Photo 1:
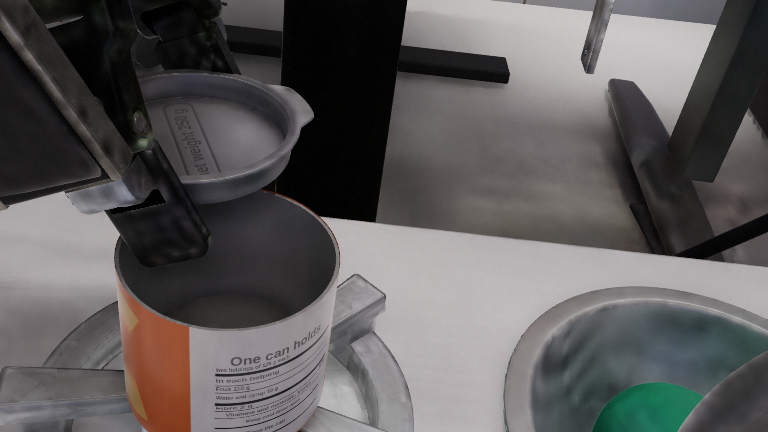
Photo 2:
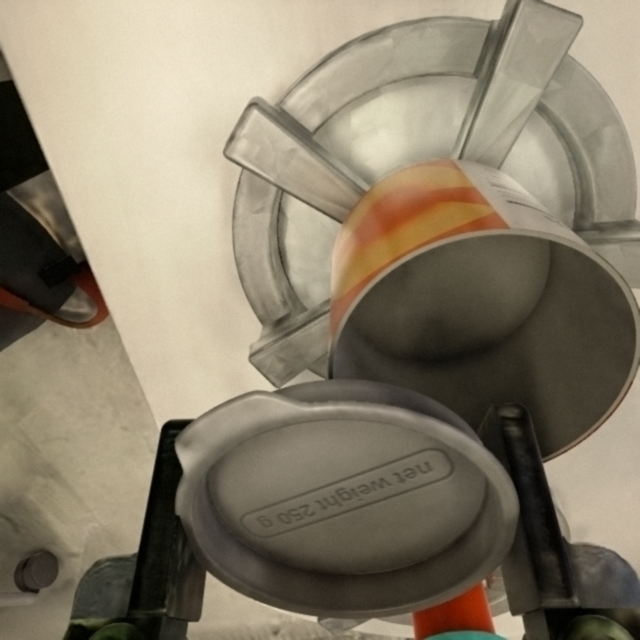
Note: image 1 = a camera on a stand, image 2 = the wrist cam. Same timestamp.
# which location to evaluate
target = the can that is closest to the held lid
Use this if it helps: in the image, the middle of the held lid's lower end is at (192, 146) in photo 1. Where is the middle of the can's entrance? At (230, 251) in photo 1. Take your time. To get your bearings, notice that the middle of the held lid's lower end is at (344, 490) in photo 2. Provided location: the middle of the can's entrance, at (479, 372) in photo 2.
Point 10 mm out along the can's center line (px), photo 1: (230, 225)
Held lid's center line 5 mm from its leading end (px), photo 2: (344, 511)
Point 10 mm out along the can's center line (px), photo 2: (491, 403)
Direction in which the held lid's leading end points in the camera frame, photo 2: [0.04, -0.54, 0.84]
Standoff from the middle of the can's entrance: 14.4 mm
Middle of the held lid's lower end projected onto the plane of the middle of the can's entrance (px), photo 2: (344, 441)
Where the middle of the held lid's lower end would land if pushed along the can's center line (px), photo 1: (193, 184)
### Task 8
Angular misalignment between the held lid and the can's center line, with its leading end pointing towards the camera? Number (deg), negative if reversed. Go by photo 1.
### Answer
1
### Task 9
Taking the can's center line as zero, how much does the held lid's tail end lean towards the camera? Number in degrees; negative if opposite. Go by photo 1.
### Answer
-1
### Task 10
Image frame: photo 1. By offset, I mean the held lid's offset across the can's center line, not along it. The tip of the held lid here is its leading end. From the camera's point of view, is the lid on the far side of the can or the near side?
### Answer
The far side
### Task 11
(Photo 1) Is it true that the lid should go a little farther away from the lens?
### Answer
No
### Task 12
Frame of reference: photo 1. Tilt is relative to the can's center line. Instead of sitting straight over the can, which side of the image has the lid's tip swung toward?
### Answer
Right
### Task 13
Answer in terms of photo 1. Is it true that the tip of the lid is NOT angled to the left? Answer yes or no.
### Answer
yes
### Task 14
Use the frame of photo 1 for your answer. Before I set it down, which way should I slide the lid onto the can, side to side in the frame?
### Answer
Right
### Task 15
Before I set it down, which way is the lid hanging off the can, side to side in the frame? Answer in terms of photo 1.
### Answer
Left
